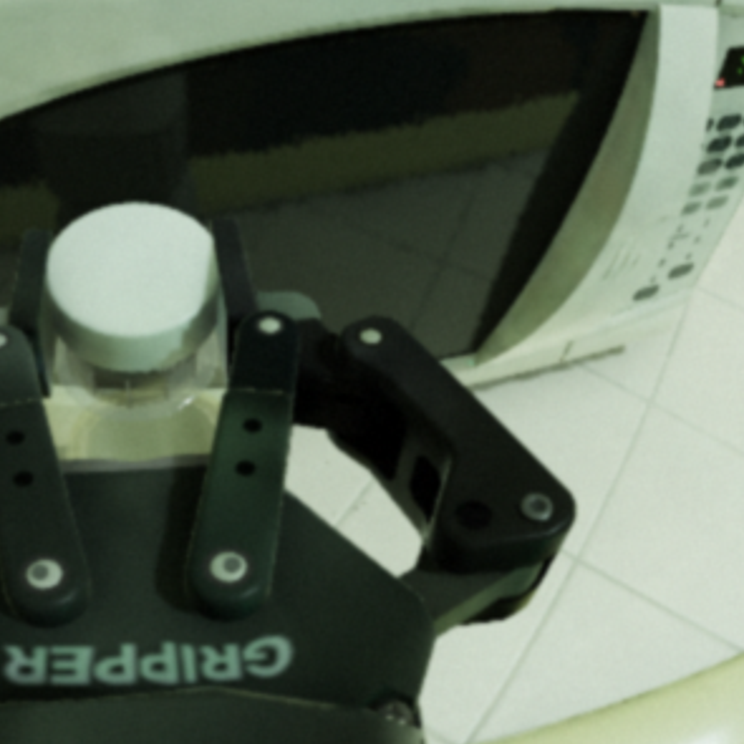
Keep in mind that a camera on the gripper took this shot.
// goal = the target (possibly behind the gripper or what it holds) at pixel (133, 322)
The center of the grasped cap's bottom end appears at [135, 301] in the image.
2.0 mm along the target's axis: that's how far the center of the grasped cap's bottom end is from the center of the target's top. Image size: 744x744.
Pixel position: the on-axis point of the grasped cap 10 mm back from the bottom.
[133, 273]
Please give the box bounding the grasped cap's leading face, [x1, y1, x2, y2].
[50, 239, 220, 372]
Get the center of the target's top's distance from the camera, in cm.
18.9 cm
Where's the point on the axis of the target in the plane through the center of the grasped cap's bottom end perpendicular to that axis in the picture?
[133, 317]
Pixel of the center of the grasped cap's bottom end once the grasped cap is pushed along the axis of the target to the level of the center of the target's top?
[135, 306]
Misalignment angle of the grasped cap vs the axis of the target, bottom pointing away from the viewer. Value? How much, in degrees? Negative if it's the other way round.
+1
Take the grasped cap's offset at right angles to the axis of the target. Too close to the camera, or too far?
Too far.
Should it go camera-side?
Yes.
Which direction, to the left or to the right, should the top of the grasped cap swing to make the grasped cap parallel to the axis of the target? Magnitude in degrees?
0°
